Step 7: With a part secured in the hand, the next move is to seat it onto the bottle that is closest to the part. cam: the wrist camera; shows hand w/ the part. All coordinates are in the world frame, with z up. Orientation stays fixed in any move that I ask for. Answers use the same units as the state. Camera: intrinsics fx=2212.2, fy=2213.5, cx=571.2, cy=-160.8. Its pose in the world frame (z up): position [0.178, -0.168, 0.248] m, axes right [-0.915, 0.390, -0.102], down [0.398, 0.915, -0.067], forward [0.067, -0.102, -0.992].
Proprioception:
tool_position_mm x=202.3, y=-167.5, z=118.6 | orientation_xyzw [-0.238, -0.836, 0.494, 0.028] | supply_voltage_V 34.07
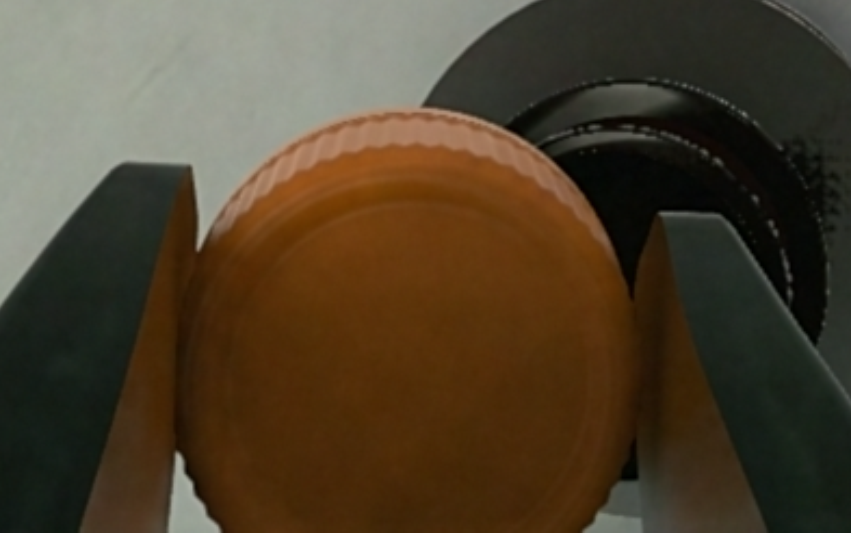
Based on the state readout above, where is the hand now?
x=202.3, y=-167.5, z=118.6
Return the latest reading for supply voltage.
34.07 V
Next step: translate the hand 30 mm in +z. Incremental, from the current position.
x=0.0, y=0.0, z=30.0
